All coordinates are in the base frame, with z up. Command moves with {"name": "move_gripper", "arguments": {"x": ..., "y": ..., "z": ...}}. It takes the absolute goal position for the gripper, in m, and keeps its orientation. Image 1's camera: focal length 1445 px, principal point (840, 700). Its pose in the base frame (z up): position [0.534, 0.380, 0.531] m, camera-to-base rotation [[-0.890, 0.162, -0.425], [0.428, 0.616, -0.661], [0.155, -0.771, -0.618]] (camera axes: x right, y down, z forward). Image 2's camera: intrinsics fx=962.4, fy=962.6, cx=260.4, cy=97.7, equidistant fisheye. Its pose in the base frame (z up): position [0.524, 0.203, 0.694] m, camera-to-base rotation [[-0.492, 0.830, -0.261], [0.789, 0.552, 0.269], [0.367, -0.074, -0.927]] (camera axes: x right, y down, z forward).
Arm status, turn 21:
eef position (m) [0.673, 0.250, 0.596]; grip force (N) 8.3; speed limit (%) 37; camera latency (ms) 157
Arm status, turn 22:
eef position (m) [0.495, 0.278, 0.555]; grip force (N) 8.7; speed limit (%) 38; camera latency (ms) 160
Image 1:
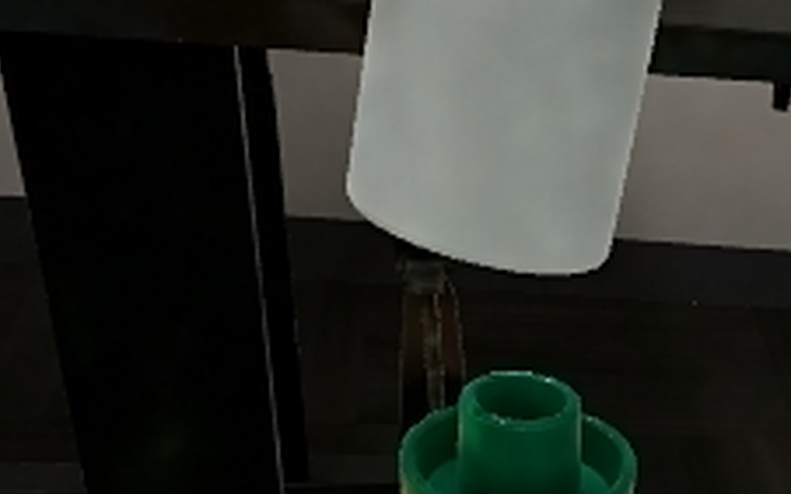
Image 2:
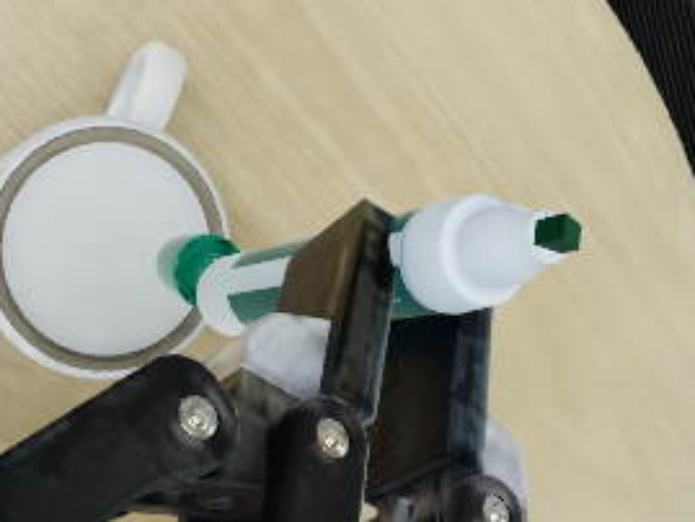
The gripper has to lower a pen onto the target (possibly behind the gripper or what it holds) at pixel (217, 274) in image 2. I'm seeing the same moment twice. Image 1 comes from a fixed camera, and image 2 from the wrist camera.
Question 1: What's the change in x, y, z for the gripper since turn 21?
[-0.178, 0.028, -0.041]
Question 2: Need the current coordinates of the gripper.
[0.495, 0.278, 0.555]
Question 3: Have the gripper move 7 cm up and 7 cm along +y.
{"name": "move_gripper", "arguments": {"x": 0.495, "y": 0.348, "z": 0.625}}
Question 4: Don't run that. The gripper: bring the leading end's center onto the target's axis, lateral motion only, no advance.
{"name": "move_gripper", "arguments": {"x": 0.492, "y": 0.277, "z": 0.555}}
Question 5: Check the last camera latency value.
160 ms
